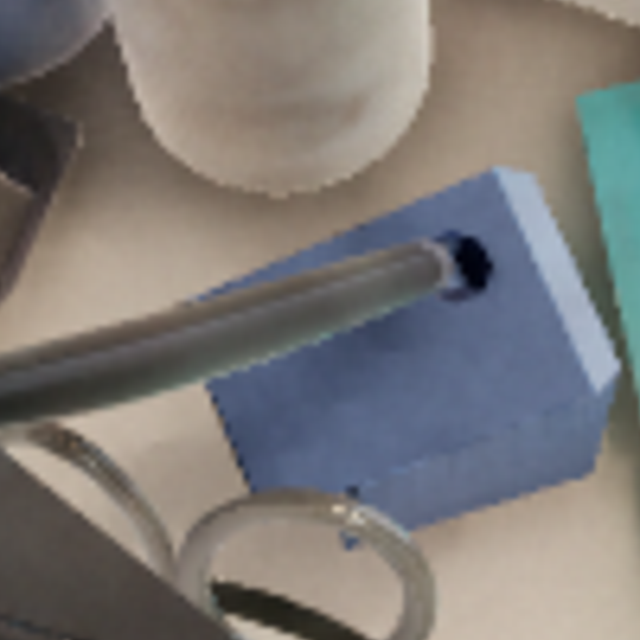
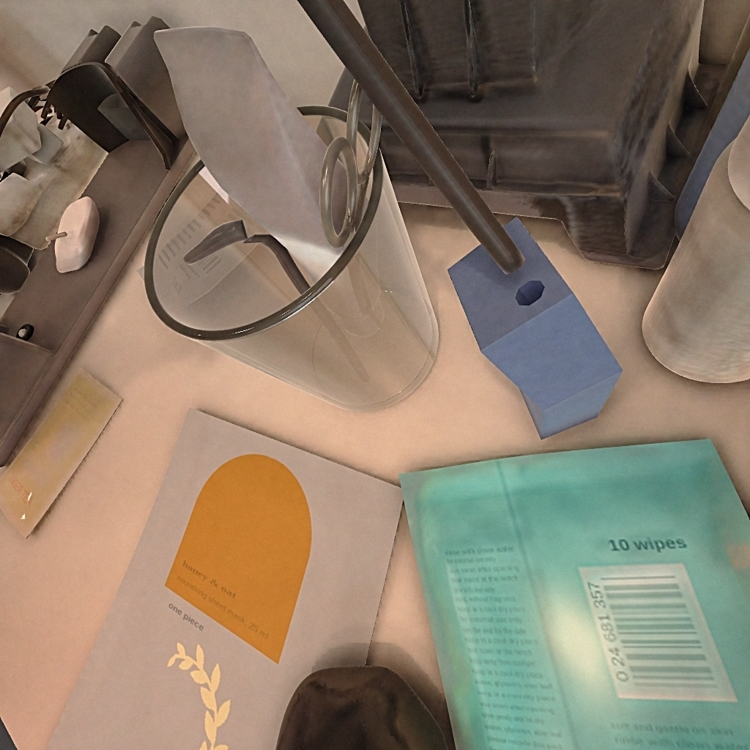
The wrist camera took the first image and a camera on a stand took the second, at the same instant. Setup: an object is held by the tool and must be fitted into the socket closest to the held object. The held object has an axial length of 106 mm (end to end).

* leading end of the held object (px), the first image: (423, 267)
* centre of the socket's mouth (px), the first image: (455, 267)
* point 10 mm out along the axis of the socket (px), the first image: (439, 270)
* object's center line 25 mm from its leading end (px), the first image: (316, 297)
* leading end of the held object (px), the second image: (514, 265)
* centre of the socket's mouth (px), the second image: (529, 293)
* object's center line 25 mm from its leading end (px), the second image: (446, 169)
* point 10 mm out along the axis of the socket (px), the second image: (509, 266)
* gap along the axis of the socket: 8.2 mm
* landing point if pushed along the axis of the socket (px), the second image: (530, 286)
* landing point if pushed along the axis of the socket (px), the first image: (436, 265)

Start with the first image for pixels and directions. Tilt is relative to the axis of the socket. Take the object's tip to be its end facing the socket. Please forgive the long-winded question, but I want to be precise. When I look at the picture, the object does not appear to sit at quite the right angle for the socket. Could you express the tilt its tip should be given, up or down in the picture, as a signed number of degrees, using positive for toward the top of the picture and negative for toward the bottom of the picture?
-4°

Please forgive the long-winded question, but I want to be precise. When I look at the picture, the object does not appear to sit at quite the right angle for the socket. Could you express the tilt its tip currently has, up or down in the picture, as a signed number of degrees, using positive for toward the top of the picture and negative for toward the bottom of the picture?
+4°

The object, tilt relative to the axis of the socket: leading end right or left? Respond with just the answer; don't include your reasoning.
right

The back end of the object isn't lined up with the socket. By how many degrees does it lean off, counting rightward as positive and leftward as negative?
-11°

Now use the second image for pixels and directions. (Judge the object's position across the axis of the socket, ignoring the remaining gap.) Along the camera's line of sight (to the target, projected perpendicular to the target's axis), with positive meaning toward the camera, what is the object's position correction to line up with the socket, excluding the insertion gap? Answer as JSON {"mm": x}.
{"mm": 1.5}

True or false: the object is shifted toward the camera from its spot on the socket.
False
